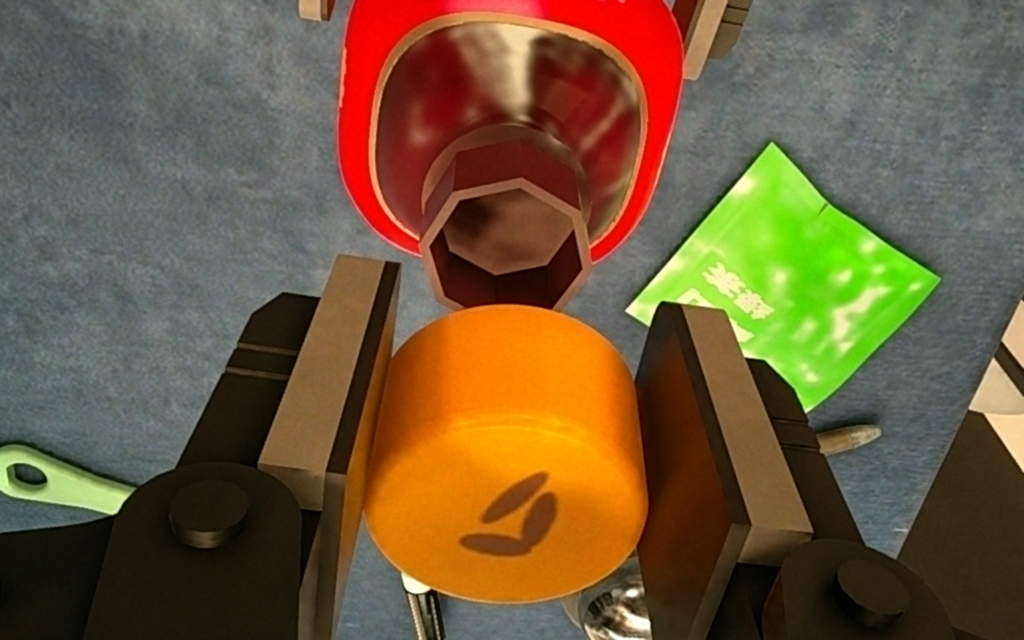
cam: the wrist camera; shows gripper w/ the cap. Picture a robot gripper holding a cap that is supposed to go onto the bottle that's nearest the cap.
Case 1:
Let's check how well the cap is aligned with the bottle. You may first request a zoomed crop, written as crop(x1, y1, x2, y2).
crop(280, 80, 780, 580)
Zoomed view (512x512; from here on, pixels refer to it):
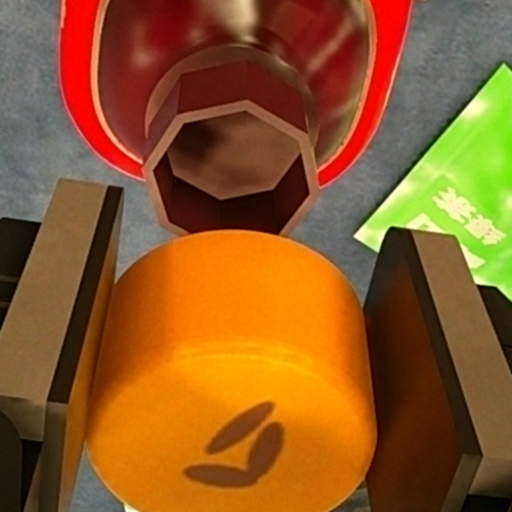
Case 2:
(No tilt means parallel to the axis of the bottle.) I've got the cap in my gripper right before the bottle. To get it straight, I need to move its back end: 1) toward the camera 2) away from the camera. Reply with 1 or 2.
1
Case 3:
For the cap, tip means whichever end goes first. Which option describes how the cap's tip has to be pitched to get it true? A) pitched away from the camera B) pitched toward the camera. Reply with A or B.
A
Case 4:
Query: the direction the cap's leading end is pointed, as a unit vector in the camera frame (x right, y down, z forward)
[0.01, -0.61, 0.79]
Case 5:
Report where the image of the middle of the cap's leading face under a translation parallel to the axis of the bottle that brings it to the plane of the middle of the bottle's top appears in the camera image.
(233, 207)
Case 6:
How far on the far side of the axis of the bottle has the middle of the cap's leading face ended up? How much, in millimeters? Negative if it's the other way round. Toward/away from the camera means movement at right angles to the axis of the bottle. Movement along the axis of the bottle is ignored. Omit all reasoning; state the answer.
4.0
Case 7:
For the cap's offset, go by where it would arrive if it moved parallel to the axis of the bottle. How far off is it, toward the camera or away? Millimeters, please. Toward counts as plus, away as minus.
-4.0 mm
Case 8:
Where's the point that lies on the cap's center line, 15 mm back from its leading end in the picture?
(231, 431)
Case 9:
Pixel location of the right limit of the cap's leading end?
(364, 334)
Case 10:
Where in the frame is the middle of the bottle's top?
(232, 182)
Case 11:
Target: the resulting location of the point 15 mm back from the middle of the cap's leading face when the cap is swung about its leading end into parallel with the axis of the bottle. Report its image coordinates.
(233, 423)
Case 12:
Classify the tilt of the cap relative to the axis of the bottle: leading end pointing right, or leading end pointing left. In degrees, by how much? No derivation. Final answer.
Right, 0.8°
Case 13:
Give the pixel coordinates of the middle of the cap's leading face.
(233, 332)
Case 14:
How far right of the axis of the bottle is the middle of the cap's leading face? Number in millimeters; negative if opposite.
0.2
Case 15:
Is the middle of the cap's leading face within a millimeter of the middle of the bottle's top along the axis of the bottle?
No
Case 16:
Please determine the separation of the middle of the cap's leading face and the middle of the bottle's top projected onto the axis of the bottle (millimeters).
28.5 mm
